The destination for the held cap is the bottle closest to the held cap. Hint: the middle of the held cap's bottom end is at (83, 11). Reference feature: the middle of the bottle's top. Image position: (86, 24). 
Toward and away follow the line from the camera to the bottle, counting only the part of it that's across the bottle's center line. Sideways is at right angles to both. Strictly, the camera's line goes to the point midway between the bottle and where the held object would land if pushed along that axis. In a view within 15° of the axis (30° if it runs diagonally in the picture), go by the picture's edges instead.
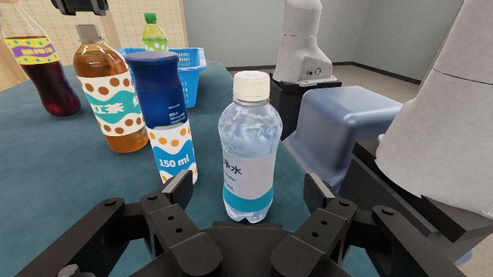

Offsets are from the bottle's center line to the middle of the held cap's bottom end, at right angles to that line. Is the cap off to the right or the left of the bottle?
It's off to the right.
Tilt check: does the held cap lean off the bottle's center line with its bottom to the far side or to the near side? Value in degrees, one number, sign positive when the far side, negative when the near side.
1
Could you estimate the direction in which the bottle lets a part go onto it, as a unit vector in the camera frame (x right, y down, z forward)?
[-0.02, 0.84, 0.54]
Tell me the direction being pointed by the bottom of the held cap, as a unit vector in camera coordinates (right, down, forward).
[-0.01, 0.82, 0.57]
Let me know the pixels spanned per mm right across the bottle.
0.9
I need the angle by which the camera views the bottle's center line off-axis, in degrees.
88
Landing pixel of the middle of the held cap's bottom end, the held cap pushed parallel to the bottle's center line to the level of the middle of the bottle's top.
(88, 24)
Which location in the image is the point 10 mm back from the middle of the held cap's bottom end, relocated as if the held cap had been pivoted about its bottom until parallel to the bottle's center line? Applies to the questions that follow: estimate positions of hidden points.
(80, 1)
